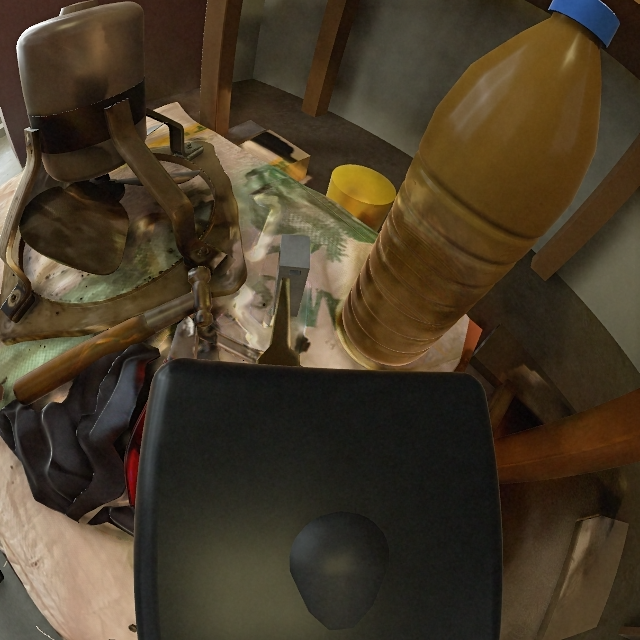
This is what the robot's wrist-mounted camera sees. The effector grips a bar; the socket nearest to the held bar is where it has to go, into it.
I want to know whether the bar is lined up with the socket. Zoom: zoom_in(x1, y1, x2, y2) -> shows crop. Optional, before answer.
zoom_in(230, 230, 330, 330)
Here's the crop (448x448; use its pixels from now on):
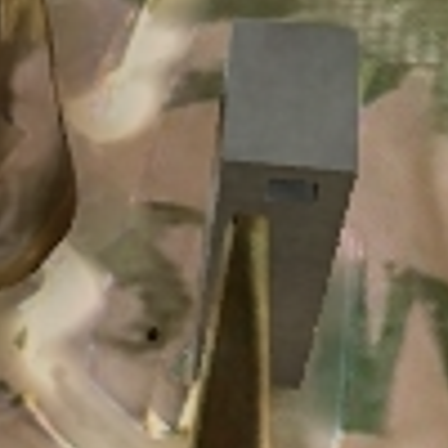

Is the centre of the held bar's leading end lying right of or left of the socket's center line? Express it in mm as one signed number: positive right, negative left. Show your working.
Leading end at (247, 222), socket at (291, 191)
Gap along the axis ≈ 11.4 mm
Pushed straight in, it lands at (250, 162)
Its miss has a component of 42.8 px left
Scale that way ≈ 6.47 px/mm
Offset = 42.8 / 6.47 = 6.6 mm
Answer: -6.6

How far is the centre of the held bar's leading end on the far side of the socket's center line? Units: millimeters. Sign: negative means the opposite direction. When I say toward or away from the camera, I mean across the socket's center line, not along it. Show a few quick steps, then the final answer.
Leading end at (247, 222), socket at (291, 191)
Gap along the axis ≈ 11.4 mm
Pushed straight in, it lands at (250, 162)
Its miss has a component of 27.3 px closer to the camera
Scale that way ≈ 4.08 px/mm
Offset = 27.3 / 4.08 = 6.7 mm
Answer: -6.7

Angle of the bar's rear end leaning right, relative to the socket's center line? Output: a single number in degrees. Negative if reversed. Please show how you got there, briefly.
Leading end at (247, 222)
30 mm back along its center line: (233, 399)
If it were straight, that would be at (239, 397)
The difference has a component of 5.5 px left
At about 7.32 px/mm, that's 5.5 / 7.32 = 0.8 mm
Its rear end leans asin(0.8 / 30) = 2° that way, so its leading end points right
Answer: -2
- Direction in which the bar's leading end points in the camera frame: [0.00, -0.87, 0.49]
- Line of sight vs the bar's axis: 54°
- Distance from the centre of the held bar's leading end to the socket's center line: 9.4 mm
